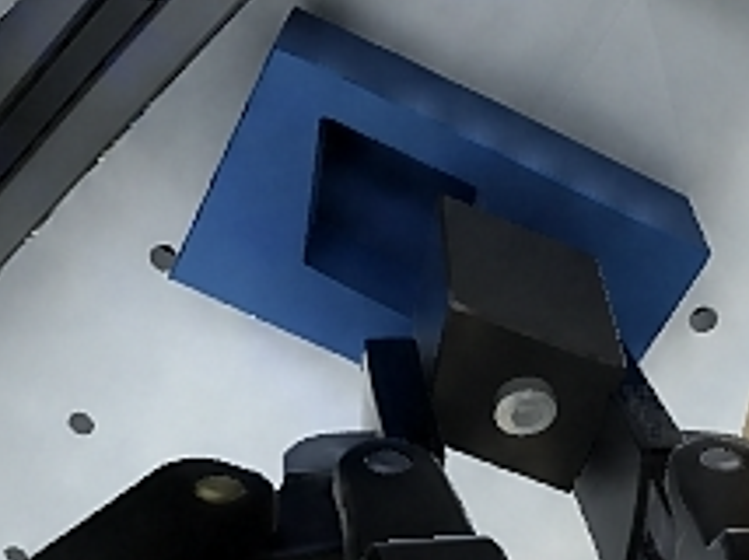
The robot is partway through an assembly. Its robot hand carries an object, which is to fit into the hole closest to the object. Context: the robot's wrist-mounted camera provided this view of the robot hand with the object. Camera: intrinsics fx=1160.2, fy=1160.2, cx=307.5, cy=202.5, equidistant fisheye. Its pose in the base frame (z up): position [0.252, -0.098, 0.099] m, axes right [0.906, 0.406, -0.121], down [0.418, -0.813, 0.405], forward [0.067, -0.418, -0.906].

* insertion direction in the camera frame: [0.12, -0.41, 0.91]
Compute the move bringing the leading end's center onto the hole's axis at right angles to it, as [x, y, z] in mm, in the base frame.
[-17.9, -0.7, 0.0]
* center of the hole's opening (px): (388, 231)
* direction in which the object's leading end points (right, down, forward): [0.03, -0.56, 0.83]
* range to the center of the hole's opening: 17.2 cm
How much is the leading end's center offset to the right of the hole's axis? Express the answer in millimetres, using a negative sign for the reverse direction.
+16
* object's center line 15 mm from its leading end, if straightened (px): (500, 343)
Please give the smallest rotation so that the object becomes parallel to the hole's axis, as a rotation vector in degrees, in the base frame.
[-7, -9, 0]
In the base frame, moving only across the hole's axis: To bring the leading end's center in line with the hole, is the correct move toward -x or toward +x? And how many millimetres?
-x, 18 mm
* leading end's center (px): (498, 291)
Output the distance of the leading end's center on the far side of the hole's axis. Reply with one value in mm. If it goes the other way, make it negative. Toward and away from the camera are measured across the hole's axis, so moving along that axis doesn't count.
+7
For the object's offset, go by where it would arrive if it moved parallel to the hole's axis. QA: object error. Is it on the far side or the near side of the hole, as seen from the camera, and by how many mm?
Far side, 7 mm
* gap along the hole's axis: 4 mm
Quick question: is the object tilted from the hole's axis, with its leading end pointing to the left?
yes
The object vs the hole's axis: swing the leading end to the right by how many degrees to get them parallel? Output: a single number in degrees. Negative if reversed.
+4.8
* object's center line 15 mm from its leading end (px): (508, 358)
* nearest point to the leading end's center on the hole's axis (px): (387, 244)
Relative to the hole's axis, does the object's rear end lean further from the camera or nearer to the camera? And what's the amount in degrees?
further, 9.9°
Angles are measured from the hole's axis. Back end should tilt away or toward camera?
toward
